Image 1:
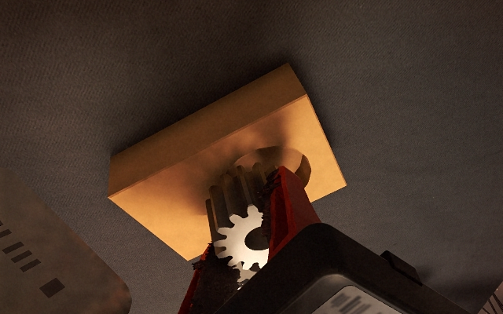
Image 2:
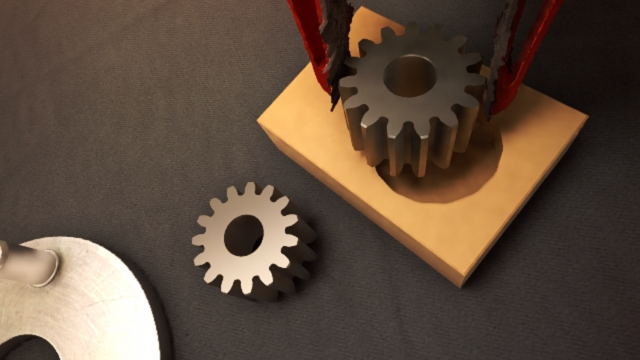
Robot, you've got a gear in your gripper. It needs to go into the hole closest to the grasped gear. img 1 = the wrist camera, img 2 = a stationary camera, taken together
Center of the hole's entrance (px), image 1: x=267, y=181
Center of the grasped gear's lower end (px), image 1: x=250, y=197
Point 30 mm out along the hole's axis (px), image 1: x=285, y=231
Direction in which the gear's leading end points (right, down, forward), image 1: [-0.21, -0.59, 0.78]
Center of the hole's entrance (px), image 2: x=434, y=143
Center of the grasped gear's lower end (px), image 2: x=408, y=122
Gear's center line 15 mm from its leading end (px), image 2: x=409, y=97
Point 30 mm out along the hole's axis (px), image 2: x=433, y=95
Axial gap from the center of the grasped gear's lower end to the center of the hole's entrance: 4.4 mm
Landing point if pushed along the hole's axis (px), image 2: x=409, y=129
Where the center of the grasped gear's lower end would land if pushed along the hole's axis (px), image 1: x=248, y=190
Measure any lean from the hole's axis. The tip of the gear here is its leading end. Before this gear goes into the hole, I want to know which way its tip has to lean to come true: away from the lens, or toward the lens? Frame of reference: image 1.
Toward the lens
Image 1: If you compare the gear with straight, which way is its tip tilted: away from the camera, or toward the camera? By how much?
Away from the camera, 5 degrees
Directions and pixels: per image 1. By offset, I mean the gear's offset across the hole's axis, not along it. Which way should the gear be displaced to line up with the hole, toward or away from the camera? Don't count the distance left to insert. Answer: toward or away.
toward
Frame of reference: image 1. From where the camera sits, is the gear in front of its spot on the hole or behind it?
behind
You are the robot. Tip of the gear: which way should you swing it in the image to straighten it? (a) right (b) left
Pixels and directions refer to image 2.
a
